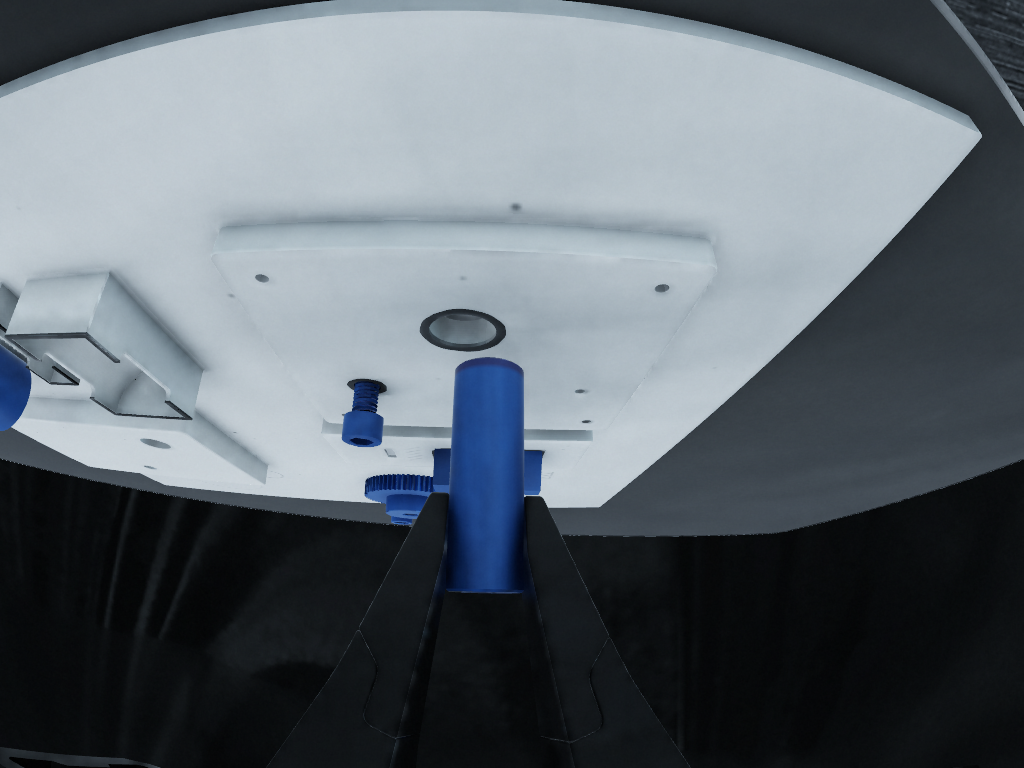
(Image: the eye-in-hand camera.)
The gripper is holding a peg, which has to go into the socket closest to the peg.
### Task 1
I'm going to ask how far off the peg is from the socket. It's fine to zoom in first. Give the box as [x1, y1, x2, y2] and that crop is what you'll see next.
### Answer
[200, 140, 710, 650]
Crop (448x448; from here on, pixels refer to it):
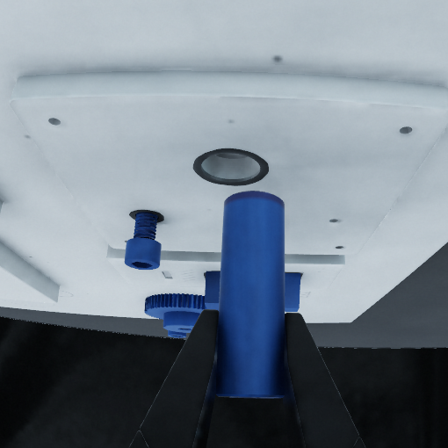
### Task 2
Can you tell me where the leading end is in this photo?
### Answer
[254, 203]
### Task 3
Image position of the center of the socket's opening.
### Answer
[230, 168]
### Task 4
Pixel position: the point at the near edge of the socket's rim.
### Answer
[230, 153]
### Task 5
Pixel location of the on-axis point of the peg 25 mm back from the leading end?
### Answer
[252, 295]
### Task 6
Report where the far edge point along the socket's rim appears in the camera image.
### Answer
[230, 182]
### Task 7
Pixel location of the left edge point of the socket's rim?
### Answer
[200, 167]
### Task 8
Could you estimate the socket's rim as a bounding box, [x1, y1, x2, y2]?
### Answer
[201, 153, 260, 182]
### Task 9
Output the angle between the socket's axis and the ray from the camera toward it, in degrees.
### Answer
61.2
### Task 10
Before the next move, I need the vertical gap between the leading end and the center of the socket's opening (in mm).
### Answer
13
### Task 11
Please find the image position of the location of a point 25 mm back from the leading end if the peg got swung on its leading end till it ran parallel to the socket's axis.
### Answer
[252, 295]
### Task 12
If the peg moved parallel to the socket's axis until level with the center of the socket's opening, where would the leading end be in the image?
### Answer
[255, 159]
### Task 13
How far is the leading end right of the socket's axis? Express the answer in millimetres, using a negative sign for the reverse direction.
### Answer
7
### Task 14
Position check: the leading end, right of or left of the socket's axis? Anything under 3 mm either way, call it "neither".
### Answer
right
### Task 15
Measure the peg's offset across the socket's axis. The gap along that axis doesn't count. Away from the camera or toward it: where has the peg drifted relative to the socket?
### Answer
Toward it
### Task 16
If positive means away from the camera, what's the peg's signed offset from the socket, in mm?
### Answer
-6 mm
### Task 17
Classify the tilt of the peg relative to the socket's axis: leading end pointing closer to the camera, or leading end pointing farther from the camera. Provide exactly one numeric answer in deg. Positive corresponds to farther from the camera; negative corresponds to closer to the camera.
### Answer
0.5
